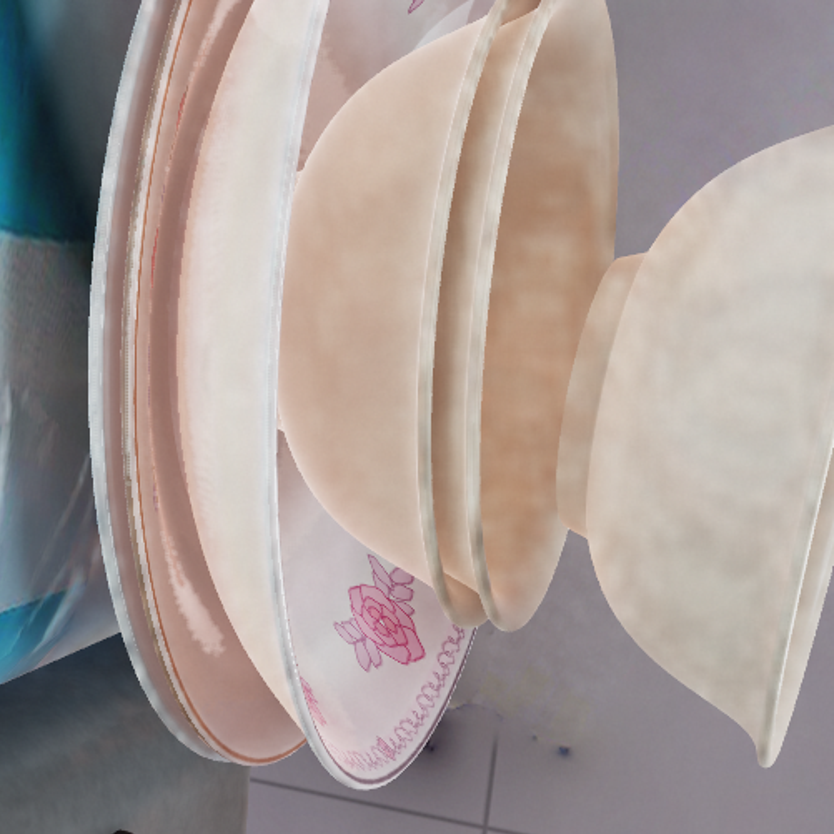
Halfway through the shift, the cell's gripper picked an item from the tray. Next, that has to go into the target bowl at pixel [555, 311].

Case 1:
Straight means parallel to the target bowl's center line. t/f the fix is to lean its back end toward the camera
false
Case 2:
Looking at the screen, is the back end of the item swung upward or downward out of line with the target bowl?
downward
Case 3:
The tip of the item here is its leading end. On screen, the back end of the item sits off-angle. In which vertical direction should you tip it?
Up
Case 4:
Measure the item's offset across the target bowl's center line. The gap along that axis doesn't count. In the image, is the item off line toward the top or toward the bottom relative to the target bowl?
Toward the bottom
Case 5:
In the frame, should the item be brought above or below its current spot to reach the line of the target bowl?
Above
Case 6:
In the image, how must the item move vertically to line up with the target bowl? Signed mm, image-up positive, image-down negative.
+14.1 mm
